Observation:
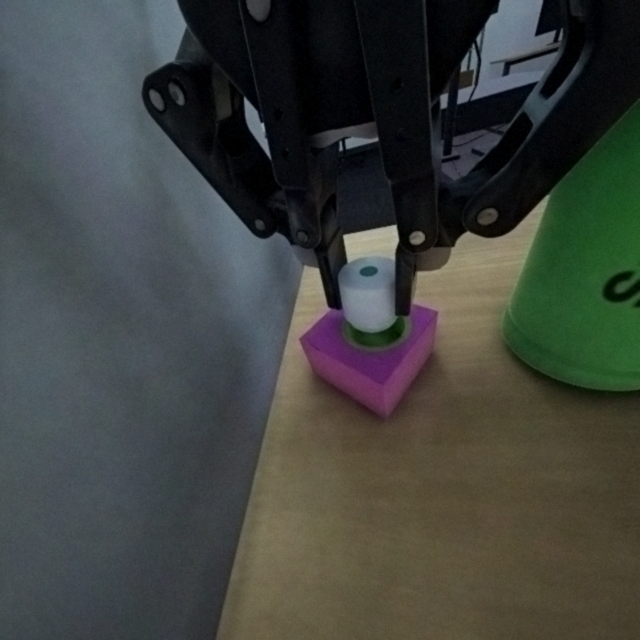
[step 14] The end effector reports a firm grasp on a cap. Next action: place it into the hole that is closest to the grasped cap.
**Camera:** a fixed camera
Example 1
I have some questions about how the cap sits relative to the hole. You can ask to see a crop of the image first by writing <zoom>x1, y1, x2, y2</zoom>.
<zoom>290, 240, 430, 380</zoom>
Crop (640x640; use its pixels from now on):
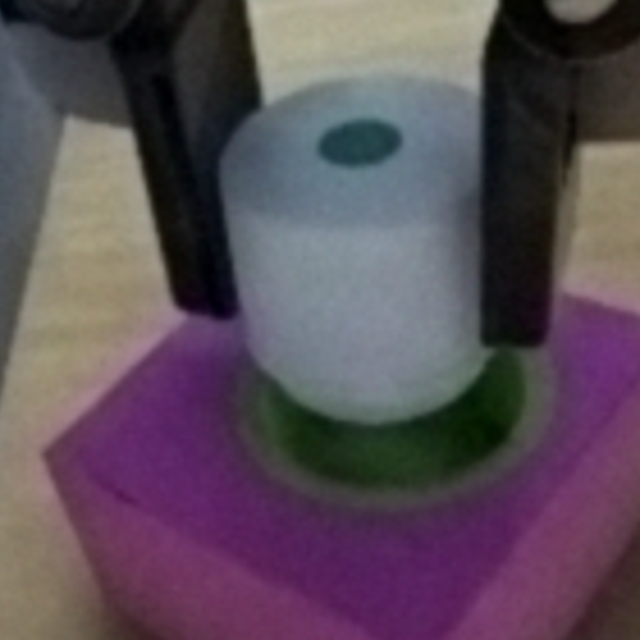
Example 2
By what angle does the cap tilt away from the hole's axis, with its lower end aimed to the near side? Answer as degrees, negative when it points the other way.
0
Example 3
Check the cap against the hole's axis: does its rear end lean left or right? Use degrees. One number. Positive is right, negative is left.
1
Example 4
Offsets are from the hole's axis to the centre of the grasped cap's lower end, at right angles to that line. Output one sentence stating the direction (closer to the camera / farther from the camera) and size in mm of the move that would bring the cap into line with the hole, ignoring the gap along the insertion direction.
Move it 2.1 mm closer to the camera.
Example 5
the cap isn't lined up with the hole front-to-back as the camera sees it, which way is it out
back, away from the camera
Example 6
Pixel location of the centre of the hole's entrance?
[389, 386]
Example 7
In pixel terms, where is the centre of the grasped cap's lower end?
[376, 346]
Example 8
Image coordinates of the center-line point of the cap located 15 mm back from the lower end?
[368, 247]
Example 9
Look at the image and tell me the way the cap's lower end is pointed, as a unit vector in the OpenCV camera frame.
[0.21, 0.72, 0.66]
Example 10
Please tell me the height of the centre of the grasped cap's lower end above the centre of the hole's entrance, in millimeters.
4.9
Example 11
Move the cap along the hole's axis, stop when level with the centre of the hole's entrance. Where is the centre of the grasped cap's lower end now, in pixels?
[379, 375]
